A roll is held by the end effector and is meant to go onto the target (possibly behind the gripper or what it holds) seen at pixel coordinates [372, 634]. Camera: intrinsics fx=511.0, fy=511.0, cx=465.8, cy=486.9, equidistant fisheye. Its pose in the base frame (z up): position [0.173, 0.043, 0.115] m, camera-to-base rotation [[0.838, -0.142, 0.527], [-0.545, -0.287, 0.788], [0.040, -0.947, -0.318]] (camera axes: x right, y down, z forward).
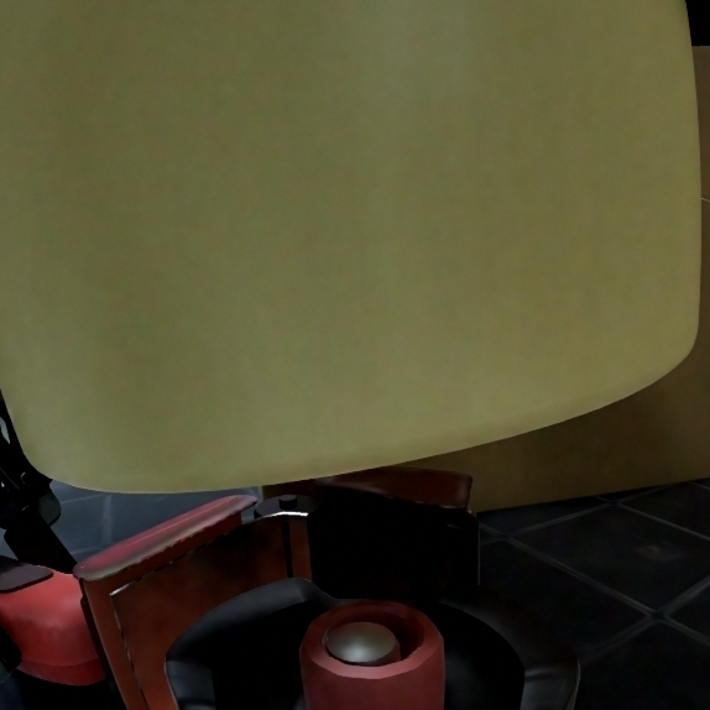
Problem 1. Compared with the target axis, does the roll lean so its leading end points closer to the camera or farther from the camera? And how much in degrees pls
Farther, 10°
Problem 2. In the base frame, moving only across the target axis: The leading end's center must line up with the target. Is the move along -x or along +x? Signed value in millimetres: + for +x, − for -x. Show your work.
Move right ≈ 2.0 mm, along [0.93, -0.36, 0.00]
Move farther from the camera ≈ -11.7 mm, along [0.36, 0.93, 0.00]
x: 2.0 × 0.93 + -11.7 × 0.36 = -2.4 mm
=> -2.4
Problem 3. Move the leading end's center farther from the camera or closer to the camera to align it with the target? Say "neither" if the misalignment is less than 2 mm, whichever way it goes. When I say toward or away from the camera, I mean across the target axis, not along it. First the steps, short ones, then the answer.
Leading end at (351, 334), target at (372, 634)
Gap along the axis ≈ 45.4 mm
Pushed straight on, it lands at (358, 597)
Its miss has a component of 37.4 px farther from the camera
Scale that way ≈ 3.19 px/mm
Offset = 37.4 / 3.19 = 11.7 mm
=> Closer
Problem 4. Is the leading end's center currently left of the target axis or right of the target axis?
Left
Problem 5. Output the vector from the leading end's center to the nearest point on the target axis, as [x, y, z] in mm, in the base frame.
[-2.4, -11.7, 0.0]
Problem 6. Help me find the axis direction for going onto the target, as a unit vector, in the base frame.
[0.00, 0.00, -1.00]
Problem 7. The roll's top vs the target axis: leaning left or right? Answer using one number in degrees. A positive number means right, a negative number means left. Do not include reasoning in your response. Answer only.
-9
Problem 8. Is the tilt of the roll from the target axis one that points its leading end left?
No
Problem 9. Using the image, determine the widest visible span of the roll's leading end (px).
674 px
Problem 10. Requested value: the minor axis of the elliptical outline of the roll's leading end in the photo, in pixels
184 px
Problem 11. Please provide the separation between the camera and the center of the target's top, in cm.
8.3 cm
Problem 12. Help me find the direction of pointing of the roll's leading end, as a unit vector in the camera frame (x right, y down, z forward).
[0.08, 0.86, 0.50]
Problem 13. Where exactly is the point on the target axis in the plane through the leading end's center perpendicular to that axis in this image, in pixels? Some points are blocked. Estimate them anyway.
(365, 336)
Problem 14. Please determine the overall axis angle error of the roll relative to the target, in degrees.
13°
